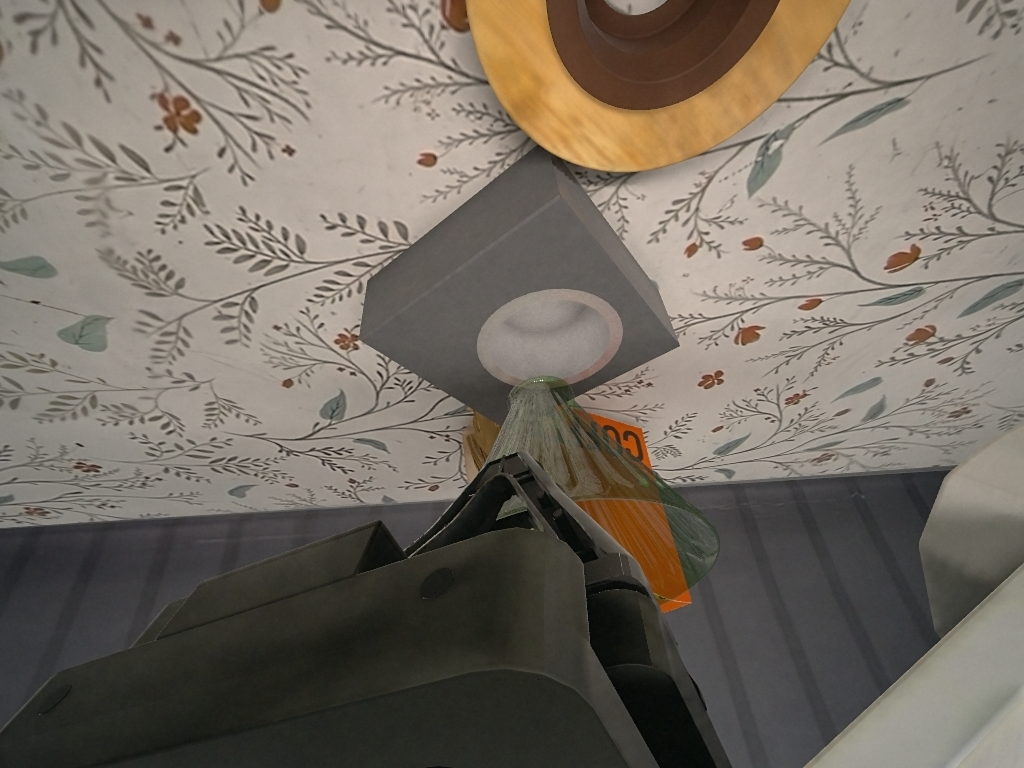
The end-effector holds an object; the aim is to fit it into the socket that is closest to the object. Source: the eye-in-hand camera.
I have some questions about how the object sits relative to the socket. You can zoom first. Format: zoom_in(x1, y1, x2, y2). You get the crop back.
zoom_in(350, 190, 710, 550)
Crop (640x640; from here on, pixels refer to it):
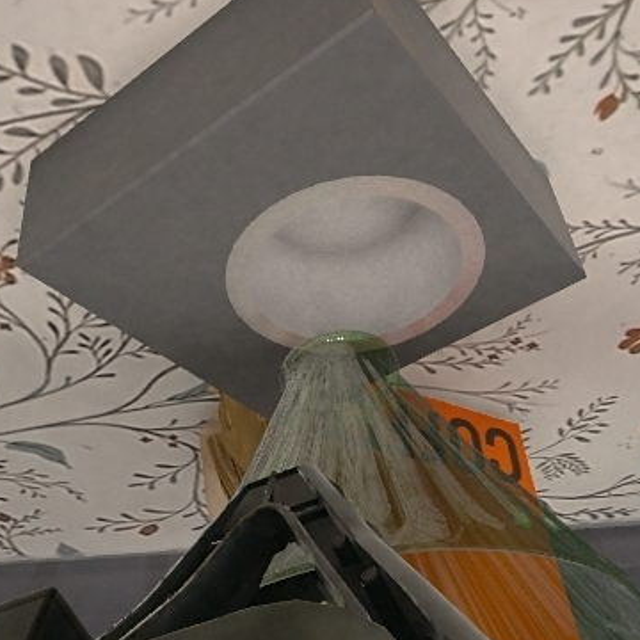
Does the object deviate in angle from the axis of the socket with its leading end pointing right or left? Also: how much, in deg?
Left, 1°
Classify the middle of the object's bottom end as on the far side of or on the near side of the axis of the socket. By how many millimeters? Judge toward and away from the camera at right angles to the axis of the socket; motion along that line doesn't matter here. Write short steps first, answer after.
Leading end at (338, 371), socket at (355, 275)
Gap along the axis ≈ 12.6 mm
Pushed straight in, it lands at (333, 331)
Its miss has a component of 52.3 px to the far side
Scale that way ≈ 2.56 px/mm
Offset = 52.3 / 2.56 = 20.4 mm
Answer: Far side, 20.4 mm
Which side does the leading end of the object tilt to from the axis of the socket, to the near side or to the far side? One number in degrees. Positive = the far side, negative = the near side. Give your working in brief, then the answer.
If it were straight, the object would be seen about 55° from end-on
It's seen about 47° from end-on
Its rear end leans 55 - 47 = 8° to the near side, so its leading end points to the far side
Answer: 8
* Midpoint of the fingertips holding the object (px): (296, 516)
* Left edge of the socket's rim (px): (249, 292)
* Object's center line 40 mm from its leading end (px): (361, 503)
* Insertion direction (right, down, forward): [-0.08, -0.79, 0.61]
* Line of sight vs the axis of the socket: 49°
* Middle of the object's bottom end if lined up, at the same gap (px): (362, 315)
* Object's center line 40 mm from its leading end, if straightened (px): (359, 516)
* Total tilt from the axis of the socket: 8°
